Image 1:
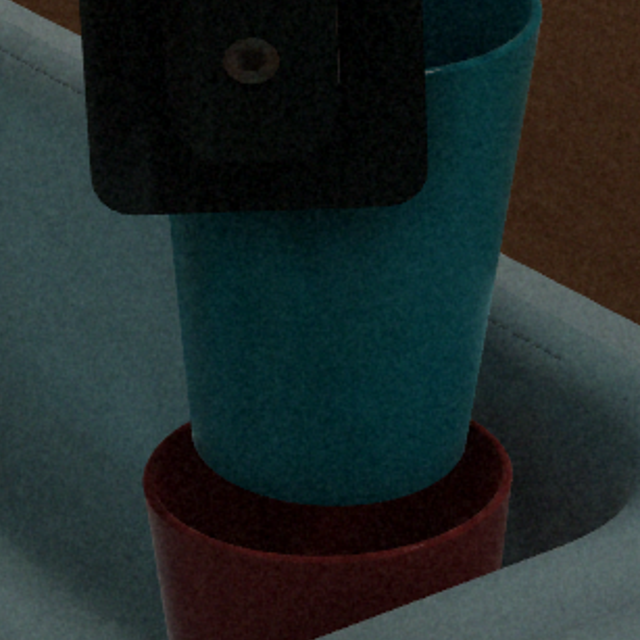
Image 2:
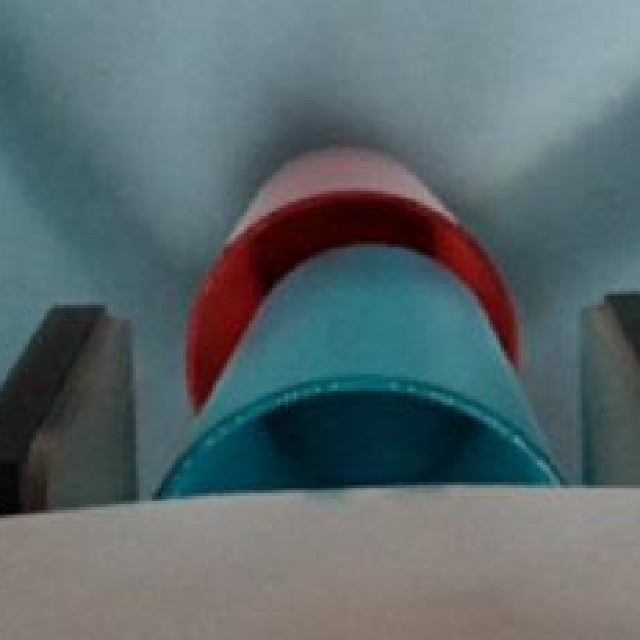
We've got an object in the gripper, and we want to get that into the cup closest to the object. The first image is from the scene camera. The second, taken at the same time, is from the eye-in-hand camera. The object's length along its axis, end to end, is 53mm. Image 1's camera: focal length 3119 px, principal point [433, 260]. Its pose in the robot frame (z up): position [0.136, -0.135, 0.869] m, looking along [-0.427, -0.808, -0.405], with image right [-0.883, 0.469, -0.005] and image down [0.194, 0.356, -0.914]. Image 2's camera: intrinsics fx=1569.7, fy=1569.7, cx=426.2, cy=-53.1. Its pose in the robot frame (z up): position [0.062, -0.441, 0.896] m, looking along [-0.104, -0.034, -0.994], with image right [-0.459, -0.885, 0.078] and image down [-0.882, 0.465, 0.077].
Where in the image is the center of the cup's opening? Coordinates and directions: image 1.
[327, 469]
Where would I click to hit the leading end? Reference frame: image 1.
[329, 435]
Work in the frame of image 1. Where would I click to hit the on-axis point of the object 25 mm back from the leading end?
[336, 237]
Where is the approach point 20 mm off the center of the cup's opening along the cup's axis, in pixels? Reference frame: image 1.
[324, 308]
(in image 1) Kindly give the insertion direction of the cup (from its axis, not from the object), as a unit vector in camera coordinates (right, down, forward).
[0.01, 0.91, 0.41]
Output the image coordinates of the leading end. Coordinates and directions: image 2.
[370, 365]
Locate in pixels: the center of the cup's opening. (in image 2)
[353, 355]
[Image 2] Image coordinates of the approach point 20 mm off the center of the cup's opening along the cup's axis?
[358, 415]
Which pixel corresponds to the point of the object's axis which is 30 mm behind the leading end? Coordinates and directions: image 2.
[367, 479]
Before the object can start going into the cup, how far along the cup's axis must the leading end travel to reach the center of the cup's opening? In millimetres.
3.3 mm
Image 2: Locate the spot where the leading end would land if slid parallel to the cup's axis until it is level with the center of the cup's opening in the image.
[369, 356]
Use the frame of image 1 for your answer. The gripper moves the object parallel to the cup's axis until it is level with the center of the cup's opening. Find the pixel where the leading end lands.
[329, 461]
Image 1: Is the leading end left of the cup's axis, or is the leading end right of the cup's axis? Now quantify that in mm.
right, 0.2 mm
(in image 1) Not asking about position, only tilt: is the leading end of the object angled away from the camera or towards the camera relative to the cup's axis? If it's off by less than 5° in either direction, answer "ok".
ok
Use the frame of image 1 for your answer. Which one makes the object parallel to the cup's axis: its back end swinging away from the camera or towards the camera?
away
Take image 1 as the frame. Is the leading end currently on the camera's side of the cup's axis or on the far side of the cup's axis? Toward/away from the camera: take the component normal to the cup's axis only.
far side
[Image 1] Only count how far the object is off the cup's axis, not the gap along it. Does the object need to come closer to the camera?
Yes.
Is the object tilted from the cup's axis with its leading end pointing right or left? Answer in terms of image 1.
left
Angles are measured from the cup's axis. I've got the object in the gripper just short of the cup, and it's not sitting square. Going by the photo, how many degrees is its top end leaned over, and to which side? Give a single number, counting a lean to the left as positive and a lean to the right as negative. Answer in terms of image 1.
-3°
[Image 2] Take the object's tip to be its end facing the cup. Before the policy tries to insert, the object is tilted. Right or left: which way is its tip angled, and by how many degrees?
Right, 3 degrees
